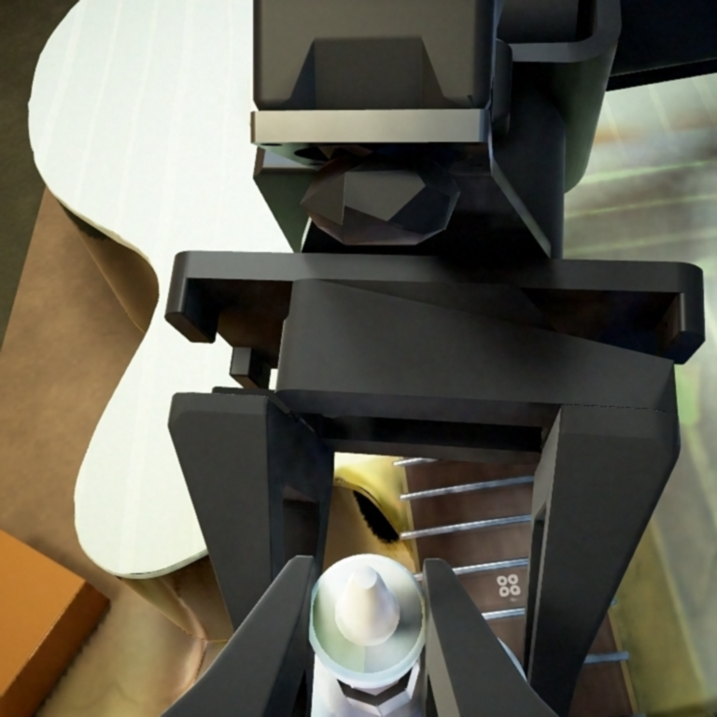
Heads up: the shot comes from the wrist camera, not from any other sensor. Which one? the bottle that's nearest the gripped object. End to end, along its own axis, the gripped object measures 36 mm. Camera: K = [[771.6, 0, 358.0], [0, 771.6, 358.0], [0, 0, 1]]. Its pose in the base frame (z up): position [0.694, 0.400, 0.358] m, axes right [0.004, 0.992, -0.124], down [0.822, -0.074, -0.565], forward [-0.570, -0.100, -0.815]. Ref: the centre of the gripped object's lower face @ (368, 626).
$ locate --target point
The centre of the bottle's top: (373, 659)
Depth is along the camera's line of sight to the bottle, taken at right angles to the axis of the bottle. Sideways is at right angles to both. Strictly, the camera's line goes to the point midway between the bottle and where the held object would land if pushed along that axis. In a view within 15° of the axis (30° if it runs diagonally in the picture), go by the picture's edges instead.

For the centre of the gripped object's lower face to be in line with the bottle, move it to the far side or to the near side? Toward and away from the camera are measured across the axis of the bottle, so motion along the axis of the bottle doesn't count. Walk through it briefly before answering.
Bottom at (368, 626), bottle at (373, 659)
Gap along the axis ≈ 3.9 mm
Pushed straight on, it lands at (371, 633)
Its miss has a component of 24.3 px to the far side
Scale that way ≈ 6.97 px/mm
Offset = 24.3 / 6.97 = 3.5 mm
Answer: Near side
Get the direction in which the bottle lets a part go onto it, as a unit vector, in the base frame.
[0.00, 0.00, -1.00]
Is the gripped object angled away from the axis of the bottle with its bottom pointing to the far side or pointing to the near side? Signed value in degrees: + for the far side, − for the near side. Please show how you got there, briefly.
If it were straight, the gripped object would be seen about 17° from end-on
It's seen about 8° from end-on
Its back end leans 17 - 8 = 9° to the near side, so its bottom points to the far side
Answer: +9
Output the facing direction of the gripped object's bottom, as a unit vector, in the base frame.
[-0.13, -0.10, -0.99]
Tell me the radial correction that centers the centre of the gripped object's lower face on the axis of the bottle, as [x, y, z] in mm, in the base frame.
[3.7, 0.3, 0.0]
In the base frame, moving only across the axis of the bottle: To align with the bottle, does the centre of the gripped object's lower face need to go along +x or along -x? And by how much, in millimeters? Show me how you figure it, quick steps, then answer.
Move right ≈ -1.2 mm, along [-0.39, 0.92, 0.00]
Move to the far side ≈ -3.5 mm, along [-0.92, -0.39, 0.00]
x: -1.2 × -0.39 + -3.5 × -0.92 = 3.7 mm
Answer: +x, 3.7 mm
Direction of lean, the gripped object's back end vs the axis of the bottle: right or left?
Right
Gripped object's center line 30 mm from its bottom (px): (365, 586)
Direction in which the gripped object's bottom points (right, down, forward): [0.02, 0.45, 0.89]
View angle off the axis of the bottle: 15°
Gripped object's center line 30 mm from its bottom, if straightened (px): (337, 550)
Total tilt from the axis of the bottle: 10°
